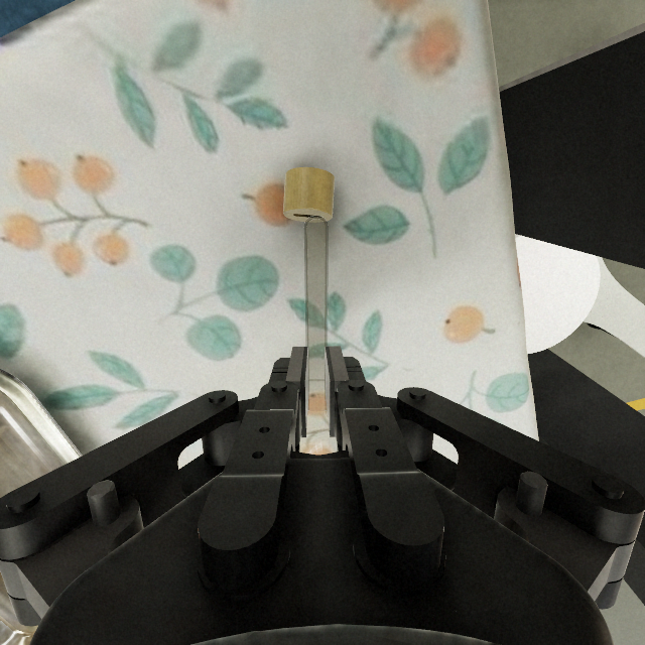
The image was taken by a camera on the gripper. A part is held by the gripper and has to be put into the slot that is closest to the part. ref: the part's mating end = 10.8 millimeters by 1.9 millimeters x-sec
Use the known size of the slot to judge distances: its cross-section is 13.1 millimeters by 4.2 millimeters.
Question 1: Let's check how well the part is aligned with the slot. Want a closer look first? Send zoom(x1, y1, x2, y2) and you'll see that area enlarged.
zoom(270, 190, 380, 300)
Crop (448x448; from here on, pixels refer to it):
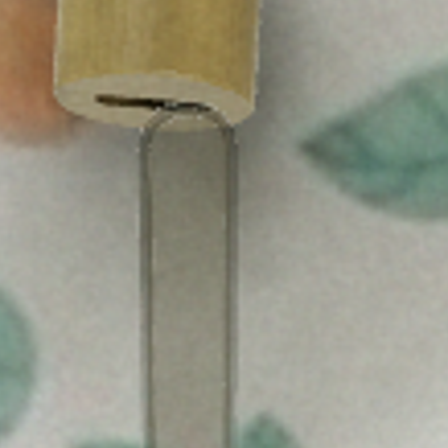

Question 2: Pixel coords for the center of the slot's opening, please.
[154, 104]

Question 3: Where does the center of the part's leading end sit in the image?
[187, 102]

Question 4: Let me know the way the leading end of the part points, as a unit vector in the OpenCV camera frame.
[-0.01, -1.00, 0.00]

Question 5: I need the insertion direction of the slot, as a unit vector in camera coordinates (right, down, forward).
[0.06, -1.00, -0.03]

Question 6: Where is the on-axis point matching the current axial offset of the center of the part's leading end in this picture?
[153, 110]

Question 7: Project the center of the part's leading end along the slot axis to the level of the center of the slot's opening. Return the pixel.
[188, 96]

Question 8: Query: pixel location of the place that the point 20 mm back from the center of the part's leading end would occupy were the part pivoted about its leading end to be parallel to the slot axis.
[176, 286]

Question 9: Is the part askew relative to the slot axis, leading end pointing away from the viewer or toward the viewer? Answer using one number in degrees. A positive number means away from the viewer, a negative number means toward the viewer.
1

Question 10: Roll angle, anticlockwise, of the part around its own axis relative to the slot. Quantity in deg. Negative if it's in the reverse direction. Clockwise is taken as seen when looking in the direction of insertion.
7

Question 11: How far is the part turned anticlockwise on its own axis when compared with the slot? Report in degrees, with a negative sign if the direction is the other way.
7

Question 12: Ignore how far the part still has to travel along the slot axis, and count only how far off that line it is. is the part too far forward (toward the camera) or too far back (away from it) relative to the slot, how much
too far forward, 4.3 mm

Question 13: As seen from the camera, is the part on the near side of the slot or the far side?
near

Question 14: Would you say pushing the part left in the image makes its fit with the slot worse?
No

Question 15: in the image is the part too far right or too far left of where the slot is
too far right

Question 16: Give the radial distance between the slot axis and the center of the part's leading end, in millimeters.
5.7
